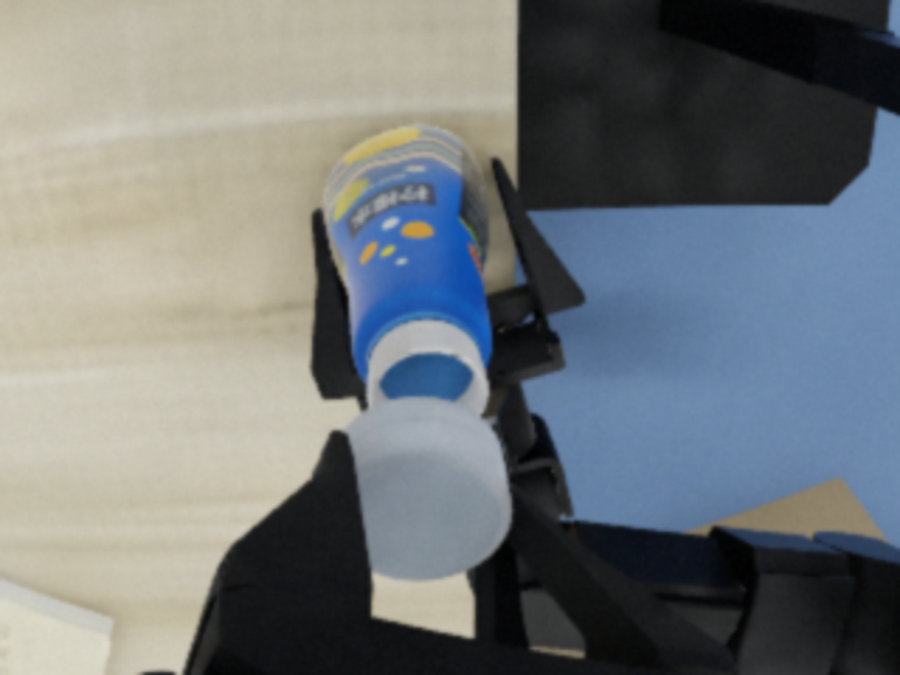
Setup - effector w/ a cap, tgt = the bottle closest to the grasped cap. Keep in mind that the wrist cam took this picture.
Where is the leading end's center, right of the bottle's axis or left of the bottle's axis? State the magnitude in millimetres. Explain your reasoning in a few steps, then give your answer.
Leading end at (417, 465), bottle at (428, 397)
Gap along the axis ≈ 39.4 mm
Pushed straight on, it lands at (409, 378)
Its miss has a component of 17.3 px left
Scale that way ≈ 3.5 px/mm
Offset = 17.3 / 3.5 = 4.9 mm
Final answer: left, 4.9 mm

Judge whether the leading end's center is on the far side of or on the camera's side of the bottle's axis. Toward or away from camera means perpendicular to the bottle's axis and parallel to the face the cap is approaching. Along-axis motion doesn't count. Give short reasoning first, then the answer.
Leading end at (417, 465), bottle at (428, 397)
Gap along the axis ≈ 39.4 mm
Pushed straight on, it lands at (409, 378)
Its miss has a component of 20.9 px towards the camera
Scale that way ≈ 2.93 px/mm
Offset = 20.9 / 2.93 = 7.1 mm
Final answer: camera's side

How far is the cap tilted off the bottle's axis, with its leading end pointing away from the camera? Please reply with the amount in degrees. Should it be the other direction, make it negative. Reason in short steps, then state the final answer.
Leading end at (417, 465)
20 mm back along its center line: (421, 523)
If it were straight, that would be at (422, 522)
The difference has a component of 0.7 px away from the camera
At about 3.3 px/mm, that's 0.7 / 3.3 = 0.2 mm
Its tail end leans asin(0.2 / 20) = 1° that way, so its leading end points towards the camera
Final answer: -1
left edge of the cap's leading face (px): (332, 473)
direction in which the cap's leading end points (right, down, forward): [-0.11, -0.50, 0.86]
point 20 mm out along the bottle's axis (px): (433, 438)
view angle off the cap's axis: 40°
